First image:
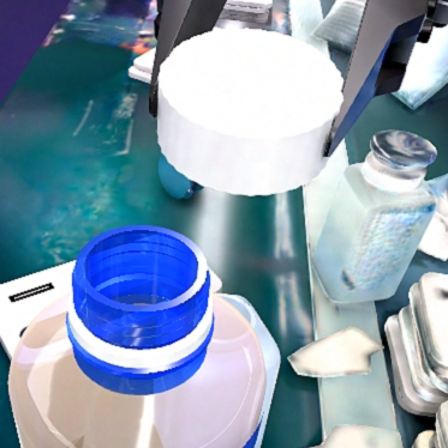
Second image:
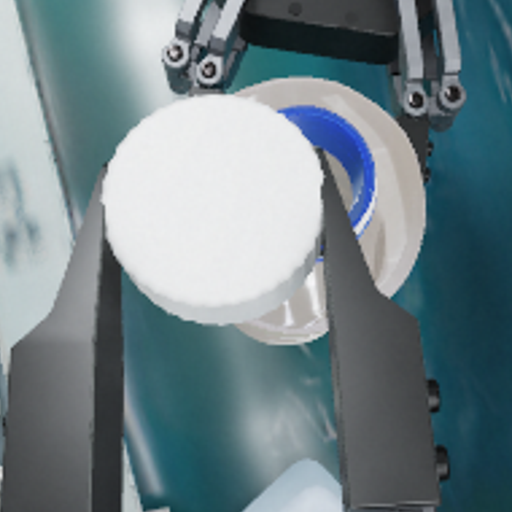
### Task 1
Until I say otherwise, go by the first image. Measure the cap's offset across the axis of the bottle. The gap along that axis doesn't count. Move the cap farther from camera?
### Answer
No
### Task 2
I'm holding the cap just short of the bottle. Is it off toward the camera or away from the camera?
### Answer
It's off away from the camera.
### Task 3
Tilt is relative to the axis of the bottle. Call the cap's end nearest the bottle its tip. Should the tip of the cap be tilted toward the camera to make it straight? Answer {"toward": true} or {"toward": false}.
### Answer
{"toward": true}
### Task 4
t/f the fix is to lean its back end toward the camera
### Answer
false
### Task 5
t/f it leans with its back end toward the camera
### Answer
true
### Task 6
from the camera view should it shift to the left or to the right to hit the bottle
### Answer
to the left
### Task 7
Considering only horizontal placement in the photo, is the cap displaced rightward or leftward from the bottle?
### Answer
It's displaced rightward.
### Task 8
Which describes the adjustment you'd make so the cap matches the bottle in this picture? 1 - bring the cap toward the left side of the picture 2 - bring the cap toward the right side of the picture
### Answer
1
